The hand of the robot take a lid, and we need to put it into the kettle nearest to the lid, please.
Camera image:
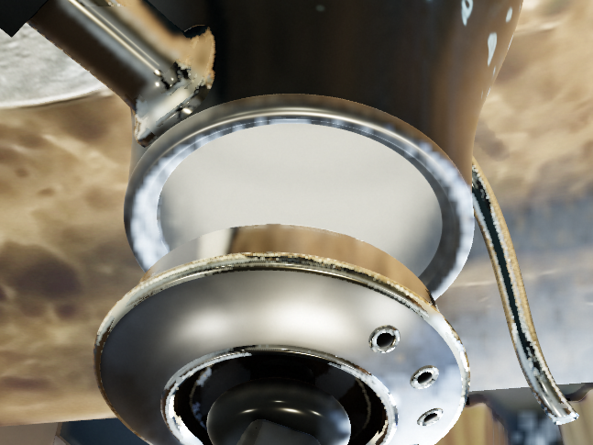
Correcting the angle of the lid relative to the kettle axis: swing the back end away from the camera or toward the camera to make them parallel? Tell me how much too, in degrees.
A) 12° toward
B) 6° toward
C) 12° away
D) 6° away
D
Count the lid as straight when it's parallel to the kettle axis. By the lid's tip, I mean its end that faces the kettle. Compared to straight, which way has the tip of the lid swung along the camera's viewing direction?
Away from the camera
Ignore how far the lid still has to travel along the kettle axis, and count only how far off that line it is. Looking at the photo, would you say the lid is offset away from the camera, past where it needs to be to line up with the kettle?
No
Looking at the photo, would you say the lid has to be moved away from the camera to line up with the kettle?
Yes
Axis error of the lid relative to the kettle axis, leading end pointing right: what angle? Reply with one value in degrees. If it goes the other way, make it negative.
1
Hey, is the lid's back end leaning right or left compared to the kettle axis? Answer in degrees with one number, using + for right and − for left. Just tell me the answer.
-1
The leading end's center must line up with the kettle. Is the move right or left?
right
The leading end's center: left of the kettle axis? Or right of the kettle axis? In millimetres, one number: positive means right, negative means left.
-2
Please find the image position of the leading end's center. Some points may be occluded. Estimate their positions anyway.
(286, 338)
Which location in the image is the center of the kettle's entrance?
(299, 248)
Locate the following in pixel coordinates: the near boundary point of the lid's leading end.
(291, 221)
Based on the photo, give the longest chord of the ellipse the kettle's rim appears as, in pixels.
323 px
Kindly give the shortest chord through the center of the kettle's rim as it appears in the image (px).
215 px
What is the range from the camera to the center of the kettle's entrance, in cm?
19.8 cm
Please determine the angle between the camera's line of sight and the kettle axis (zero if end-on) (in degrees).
49°
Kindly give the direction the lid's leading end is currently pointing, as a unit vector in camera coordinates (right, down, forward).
[0.03, -0.78, 0.62]
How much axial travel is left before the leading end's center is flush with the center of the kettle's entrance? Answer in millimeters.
36 mm
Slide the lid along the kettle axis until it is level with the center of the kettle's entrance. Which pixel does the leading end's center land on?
(292, 219)
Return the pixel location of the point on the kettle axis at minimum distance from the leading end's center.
(293, 364)
